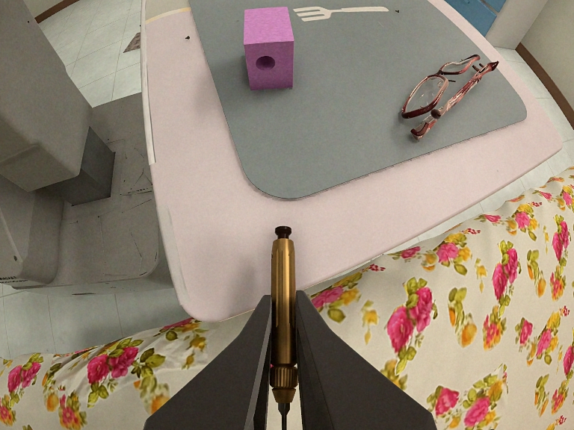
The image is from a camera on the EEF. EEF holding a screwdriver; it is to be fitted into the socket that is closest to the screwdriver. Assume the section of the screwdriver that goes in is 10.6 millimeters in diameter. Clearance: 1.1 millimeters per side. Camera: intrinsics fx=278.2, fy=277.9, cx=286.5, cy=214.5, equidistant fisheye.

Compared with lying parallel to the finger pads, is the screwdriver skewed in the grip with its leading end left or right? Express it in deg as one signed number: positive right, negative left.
0

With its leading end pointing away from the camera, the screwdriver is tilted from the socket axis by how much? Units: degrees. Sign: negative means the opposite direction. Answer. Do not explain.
10

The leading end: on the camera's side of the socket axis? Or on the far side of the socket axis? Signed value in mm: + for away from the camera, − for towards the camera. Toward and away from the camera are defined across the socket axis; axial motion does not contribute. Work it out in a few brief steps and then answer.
Leading end at (283, 229), socket at (265, 63)
Gap along the axis ≈ 110.3 mm
Pushed straight in, it lands at (269, 69)
Its miss has a component of 6.0 px away from the camera
Scale that way ≈ 1.12 px/mm
Offset = 6.0 / 1.12 = 5.4 mm
Answer: 5.4

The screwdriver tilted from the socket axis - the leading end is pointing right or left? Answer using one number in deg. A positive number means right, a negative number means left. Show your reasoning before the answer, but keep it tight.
Leading end at (283, 229)
50 mm back along its center line: (283, 338)
If it were straight, that would be at (293, 337)
The difference has a component of 9.3 px left
At about 2.37 px/mm, that's 9.3 / 2.37 = 3.9 mm
Its back end leans asin(3.9 / 50) = 4° that way, so its leading end points right
Answer: 4

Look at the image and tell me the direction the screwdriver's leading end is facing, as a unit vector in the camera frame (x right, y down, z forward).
[-0.01, -0.87, 0.50]
